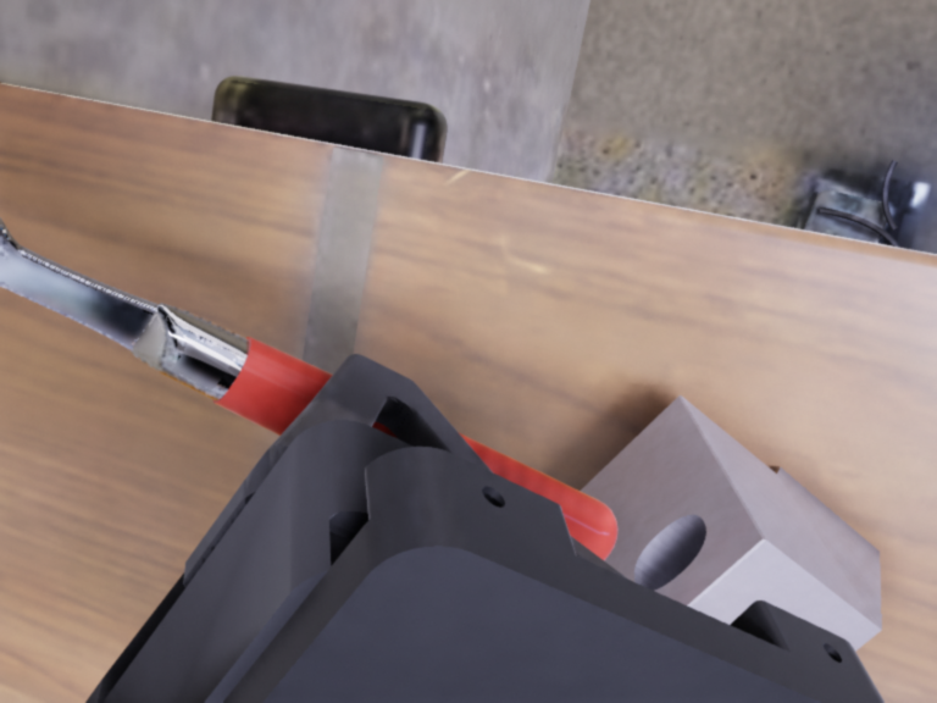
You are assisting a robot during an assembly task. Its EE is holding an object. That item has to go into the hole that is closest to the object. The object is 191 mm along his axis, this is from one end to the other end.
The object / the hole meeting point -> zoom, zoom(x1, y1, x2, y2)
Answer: zoom(530, 450, 770, 690)
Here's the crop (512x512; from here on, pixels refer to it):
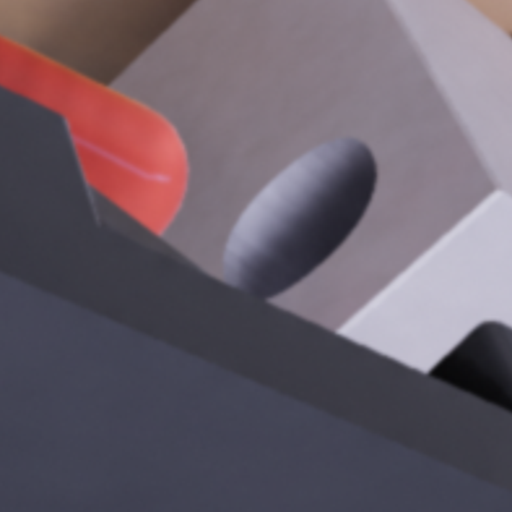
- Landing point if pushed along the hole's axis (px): (240, 271)
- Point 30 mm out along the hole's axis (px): (82, 60)
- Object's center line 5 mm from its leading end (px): (117, 191)
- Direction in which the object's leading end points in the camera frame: [0.79, 0.44, 0.42]
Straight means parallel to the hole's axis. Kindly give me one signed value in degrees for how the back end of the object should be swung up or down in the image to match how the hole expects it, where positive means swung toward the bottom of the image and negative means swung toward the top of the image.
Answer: -7.8°
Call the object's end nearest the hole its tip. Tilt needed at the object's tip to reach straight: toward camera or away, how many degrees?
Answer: Toward, 3.6°
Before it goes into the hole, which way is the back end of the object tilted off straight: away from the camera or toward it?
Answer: The back end is tilted 3.6° toward the camera.
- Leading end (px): (155, 210)
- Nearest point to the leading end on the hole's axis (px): (213, 156)
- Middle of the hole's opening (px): (297, 219)
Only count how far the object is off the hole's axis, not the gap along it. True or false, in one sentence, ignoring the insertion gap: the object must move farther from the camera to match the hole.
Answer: False, it must not move farther from the camera.
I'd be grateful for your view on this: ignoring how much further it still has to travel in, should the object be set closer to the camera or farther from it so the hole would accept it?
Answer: closer
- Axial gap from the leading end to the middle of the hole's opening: 12.2 mm
